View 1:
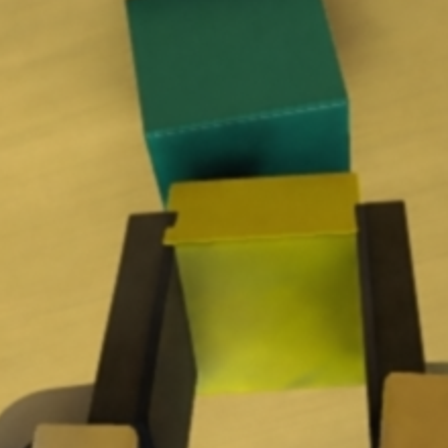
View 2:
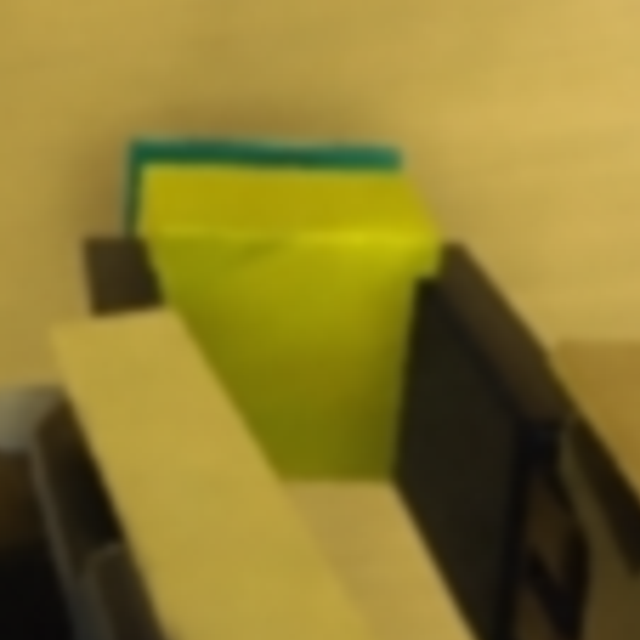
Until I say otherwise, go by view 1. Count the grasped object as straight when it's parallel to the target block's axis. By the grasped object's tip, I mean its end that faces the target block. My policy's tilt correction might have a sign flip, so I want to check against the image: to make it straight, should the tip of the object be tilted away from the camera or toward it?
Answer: The tip should be tilted toward the camera.
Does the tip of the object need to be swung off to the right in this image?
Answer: No.
